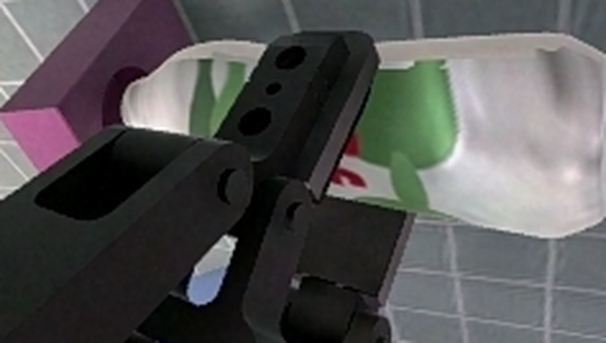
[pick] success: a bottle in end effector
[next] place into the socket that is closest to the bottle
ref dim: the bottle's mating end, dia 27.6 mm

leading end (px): (139, 106)
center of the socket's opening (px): (135, 116)
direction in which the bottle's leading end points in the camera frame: [-0.77, -0.02, 0.64]
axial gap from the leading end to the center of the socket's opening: 2 mm
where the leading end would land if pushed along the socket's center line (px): (135, 107)
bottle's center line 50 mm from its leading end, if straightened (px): (292, 94)
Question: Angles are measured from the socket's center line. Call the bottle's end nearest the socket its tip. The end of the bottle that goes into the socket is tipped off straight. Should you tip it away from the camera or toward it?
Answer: toward
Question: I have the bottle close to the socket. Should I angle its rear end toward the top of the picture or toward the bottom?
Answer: Top
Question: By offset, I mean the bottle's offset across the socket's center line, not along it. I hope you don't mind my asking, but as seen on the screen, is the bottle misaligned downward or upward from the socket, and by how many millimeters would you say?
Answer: Upward, 3 mm
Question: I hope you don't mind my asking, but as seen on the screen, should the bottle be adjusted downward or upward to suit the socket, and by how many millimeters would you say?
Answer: Downward, 3 mm
